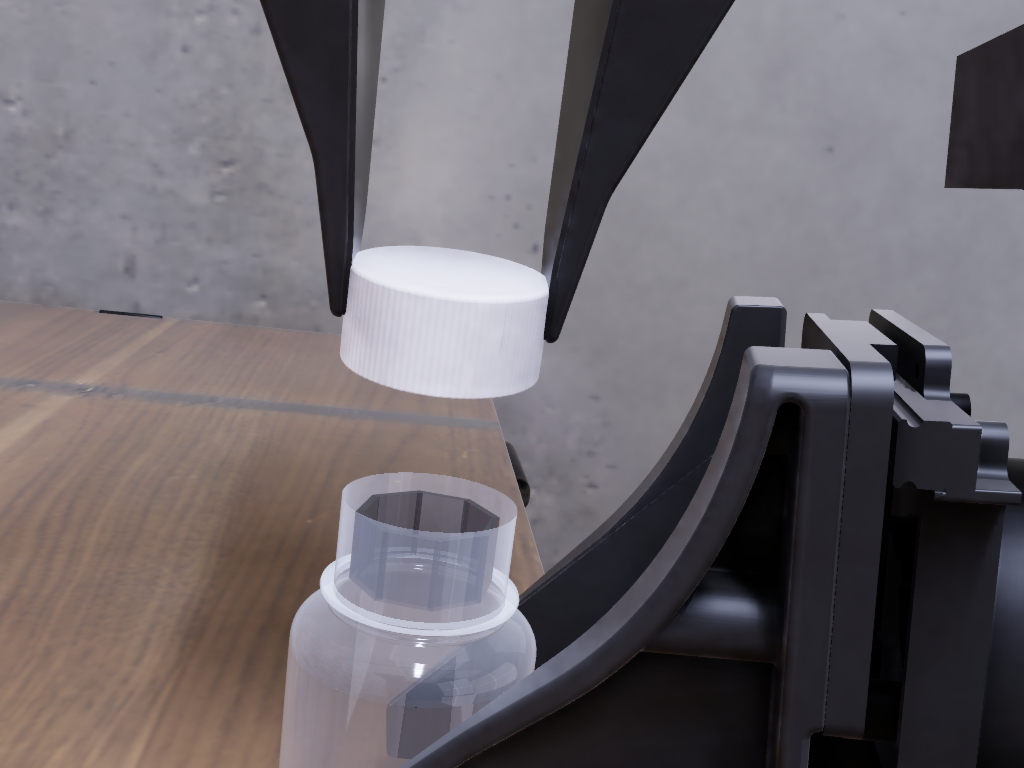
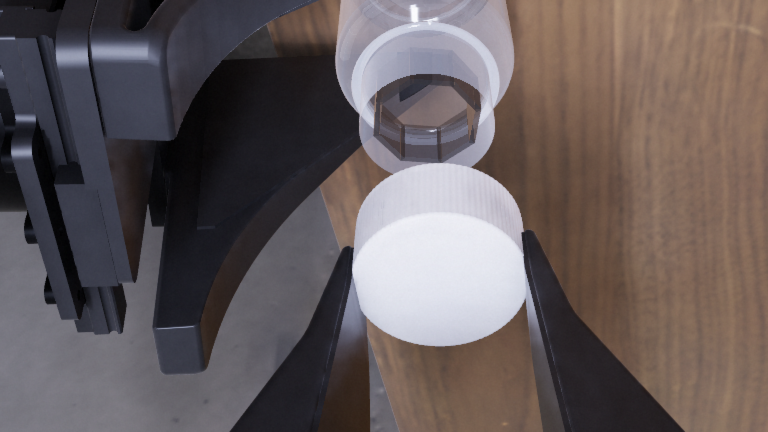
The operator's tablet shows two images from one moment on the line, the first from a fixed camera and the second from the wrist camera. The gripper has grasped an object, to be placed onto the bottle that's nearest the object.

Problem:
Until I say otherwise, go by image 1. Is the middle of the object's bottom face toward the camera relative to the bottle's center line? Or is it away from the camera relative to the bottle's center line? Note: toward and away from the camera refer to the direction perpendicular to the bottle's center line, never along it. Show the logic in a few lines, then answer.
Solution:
Image 1: leading end at [440, 363], bottle at [428, 513]
Image 2: leading end at [438, 231], bottle at [427, 123]
Let g be the gap along the axis, d the offset away from image 1's camera, and s the offset to the right in image 1
s ≈ -0.8 mm
In image 1 it looks 27.9 mm out along the axis: 0.94 g + 0.33 d = 27.9
In image 2 it looks 24.1 mm out along the axis: 0.62 g + 0.78 d + 0.06 s = 24.1
Solving: g = 26.1 mm, d = 10.2 mm
=> away
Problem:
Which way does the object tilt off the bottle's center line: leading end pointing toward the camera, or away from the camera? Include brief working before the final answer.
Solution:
Leading end at [440, 363]
10 mm back along its center line: [446, 311]
If it were straight, that would be at [445, 310]
The difference has a component of 1.0 px toward the camera
At about 0.81 px/mm, that's 1.0 / 0.81 = 1.2 mm
Its rear end leans asin(1.2 / 10) = 7° that way, so its leading end points away from the camera
=> away
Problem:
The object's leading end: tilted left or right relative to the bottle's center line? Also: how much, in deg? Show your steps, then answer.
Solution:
Leading end at [440, 363]
10 mm back along its center line: [446, 311]
If it were straight, that would be at [445, 310]
The difference has a component of 0.8 px right
At about 5.47 px/mm, that's 0.8 / 5.47 = 0.1 mm
Its rear end leans asin(0.1 / 10) = 1° that way, so its leading end points left
=> 1° left
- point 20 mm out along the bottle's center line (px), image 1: [439, 407]
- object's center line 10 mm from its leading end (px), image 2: [439, 260]
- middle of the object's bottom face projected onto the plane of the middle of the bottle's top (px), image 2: [434, 156]
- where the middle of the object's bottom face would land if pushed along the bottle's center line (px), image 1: [426, 495]
